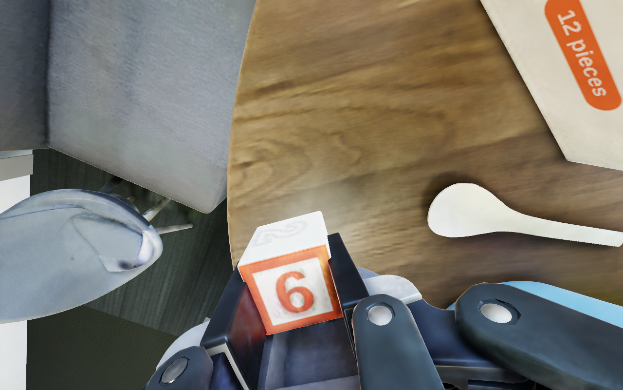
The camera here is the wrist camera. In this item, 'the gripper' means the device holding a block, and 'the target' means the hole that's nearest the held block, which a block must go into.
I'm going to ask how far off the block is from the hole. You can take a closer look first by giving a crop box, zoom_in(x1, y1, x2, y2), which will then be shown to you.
zoom_in(180, 120, 450, 390)
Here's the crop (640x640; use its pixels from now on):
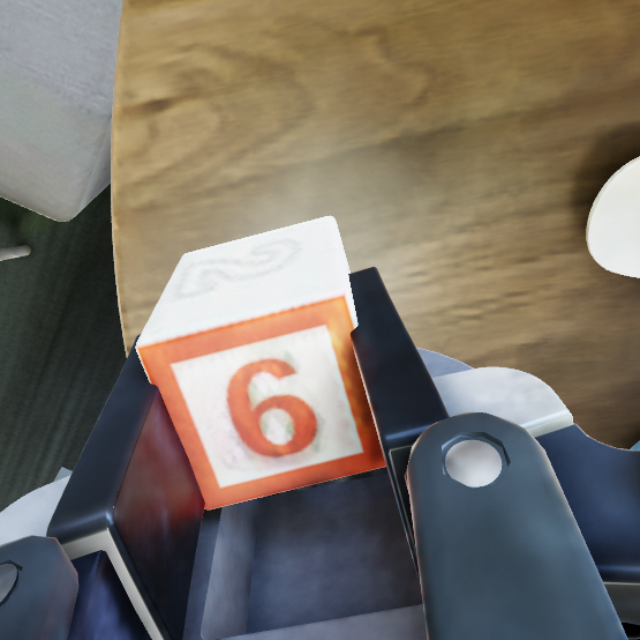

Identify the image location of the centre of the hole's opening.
(324, 496)

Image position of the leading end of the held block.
(299, 418)

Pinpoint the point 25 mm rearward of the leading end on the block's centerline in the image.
(258, 292)

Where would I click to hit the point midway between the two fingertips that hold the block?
(275, 349)

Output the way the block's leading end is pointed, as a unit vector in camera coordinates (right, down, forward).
[0.26, 0.93, 0.26]

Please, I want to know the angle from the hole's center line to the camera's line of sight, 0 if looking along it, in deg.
40.5°

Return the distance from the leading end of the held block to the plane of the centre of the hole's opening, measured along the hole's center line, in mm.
5 mm

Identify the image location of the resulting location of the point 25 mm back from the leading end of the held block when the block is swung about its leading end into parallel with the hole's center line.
(262, 296)

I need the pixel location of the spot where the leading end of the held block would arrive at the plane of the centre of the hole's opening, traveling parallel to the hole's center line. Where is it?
(306, 441)

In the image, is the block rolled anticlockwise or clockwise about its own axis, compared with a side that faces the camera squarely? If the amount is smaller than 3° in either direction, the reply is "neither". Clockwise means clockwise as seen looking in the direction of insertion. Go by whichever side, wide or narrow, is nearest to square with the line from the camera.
clockwise

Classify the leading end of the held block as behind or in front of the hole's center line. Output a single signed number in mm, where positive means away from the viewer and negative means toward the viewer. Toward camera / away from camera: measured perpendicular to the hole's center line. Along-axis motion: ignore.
12

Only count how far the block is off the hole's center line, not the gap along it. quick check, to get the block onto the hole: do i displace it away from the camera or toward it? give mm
toward the camera, 12 mm

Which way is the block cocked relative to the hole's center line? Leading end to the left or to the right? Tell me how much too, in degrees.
right, 0.8°

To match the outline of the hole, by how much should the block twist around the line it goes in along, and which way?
Clockwise, 2.2°.

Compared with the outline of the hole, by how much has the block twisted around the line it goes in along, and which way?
Anticlockwise, 2.2°.

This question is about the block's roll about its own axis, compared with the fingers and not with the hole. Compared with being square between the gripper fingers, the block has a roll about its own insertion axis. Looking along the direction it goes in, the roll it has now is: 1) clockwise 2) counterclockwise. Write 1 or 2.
1

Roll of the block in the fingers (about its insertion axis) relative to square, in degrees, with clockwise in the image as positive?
2.7°

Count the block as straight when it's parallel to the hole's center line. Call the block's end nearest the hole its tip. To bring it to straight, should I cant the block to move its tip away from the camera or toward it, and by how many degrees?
Tip away from the camera, 4.0°
